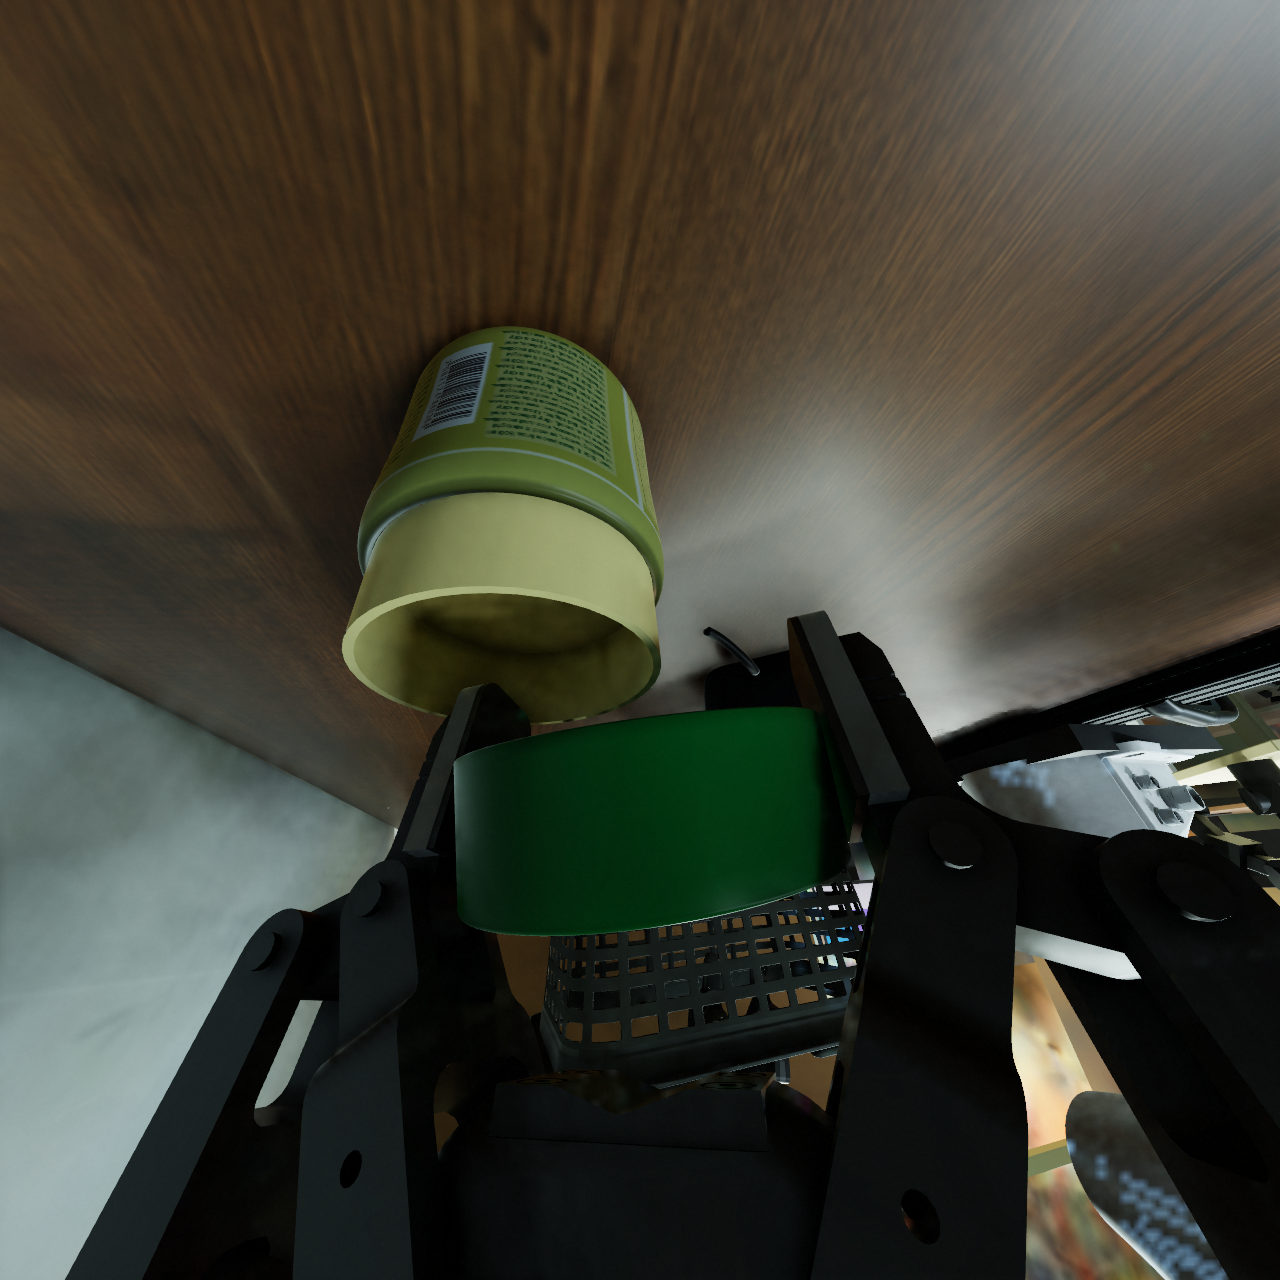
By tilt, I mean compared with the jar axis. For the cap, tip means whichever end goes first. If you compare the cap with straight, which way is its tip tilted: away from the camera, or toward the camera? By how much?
Toward the camera, 10 degrees
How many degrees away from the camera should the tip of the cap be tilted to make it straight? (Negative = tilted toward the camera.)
10°
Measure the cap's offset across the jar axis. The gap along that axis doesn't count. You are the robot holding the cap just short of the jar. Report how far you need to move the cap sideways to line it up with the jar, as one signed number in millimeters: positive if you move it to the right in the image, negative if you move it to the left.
-25.2 mm
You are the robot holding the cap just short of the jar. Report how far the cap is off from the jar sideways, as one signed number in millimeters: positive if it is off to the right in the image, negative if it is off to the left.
+25.2 mm
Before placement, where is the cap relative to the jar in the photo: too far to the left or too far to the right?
It's too far to the right.
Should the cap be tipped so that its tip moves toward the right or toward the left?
Its tip should move toward the right.
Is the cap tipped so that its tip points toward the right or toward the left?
Its tip points toward the left.
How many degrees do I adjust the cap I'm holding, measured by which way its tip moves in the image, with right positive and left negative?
5°
